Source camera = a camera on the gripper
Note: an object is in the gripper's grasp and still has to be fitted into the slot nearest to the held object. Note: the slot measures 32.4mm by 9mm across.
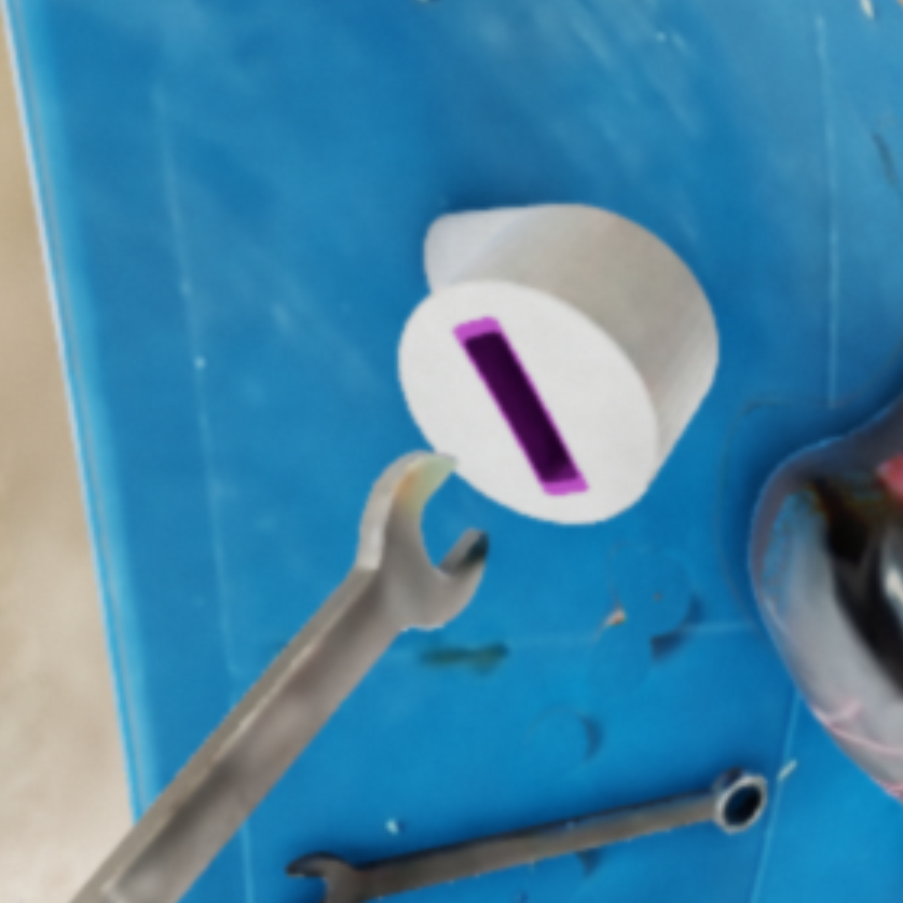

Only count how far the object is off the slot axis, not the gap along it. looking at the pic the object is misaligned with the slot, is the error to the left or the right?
to the right
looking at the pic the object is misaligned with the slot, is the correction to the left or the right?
to the left
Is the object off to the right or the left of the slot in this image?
The right
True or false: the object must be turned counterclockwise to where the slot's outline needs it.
True
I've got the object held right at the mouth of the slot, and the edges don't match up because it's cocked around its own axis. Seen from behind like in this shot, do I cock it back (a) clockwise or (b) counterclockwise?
b
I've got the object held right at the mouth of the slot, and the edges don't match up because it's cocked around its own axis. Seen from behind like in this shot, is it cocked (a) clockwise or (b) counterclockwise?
a
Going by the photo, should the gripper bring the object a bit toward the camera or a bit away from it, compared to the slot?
A bit away from the camera, 3.2 mm.
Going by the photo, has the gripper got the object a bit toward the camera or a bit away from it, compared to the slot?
A bit toward the camera, 3.2 mm.
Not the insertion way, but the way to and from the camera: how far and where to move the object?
3.2 mm farther from the camera
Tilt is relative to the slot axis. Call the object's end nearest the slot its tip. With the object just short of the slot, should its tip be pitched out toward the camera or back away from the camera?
Back away from the camera
